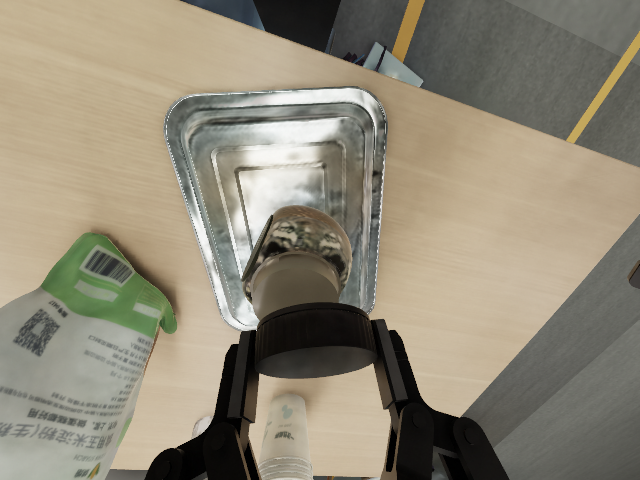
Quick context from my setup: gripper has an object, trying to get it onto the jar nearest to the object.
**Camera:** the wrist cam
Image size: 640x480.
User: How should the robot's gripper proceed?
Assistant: Swing the object's tail end 22.8° to the near side, pivoting on its leading end. Shift the object 10.7 mm left. Then guide it straight on.
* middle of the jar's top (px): [296, 304]
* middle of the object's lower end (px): [314, 327]
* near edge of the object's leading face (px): [316, 302]
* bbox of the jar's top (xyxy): [251, 268, 339, 335]
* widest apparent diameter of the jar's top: 87 px
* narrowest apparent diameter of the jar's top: 67 px
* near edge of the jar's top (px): [294, 267]
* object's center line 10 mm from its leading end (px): [315, 345]
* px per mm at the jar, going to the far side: 1.2
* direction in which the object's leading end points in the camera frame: [-0.08, -0.75, 0.65]
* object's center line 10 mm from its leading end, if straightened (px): [315, 342]
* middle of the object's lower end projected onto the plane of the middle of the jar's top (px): [312, 304]
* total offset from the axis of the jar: 10.7 mm
